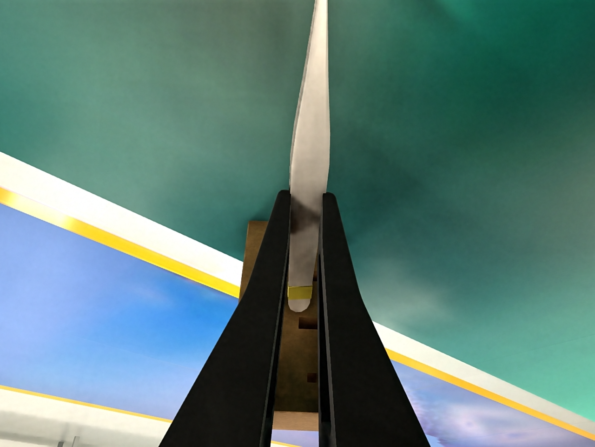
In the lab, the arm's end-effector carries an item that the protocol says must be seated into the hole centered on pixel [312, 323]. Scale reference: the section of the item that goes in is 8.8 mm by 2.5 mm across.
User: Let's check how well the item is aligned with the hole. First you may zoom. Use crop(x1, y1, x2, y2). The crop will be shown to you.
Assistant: crop(250, 240, 360, 350)
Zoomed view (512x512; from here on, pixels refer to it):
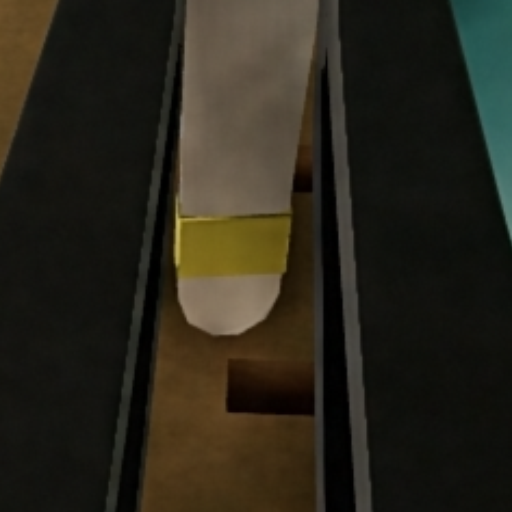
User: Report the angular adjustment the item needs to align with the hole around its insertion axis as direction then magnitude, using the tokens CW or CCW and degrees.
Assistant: CW 6.3
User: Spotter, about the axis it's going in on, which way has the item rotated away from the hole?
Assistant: Counterclockwise
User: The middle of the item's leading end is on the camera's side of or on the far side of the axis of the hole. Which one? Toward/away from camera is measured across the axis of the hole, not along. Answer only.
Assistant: Far side
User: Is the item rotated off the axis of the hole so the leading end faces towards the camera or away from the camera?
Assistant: Towards
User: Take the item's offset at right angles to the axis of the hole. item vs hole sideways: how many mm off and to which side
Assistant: 6 mm, left
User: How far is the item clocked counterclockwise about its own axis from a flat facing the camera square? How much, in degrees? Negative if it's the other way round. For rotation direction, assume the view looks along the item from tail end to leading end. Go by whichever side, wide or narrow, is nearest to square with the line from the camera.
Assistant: 7.0
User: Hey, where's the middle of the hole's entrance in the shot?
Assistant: (293, 388)
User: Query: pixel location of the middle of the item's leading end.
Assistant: (225, 323)
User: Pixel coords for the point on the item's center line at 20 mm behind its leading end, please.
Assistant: (232, 197)
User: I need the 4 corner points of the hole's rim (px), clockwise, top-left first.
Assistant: (227, 358), (360, 363), (360, 417), (225, 412)
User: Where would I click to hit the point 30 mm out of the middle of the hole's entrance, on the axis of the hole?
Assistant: (309, 218)
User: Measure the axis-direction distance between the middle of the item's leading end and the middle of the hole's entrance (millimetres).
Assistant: 2
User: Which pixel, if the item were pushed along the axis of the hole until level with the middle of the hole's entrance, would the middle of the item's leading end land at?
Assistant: (225, 332)
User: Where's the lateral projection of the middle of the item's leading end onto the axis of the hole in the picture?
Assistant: (294, 379)
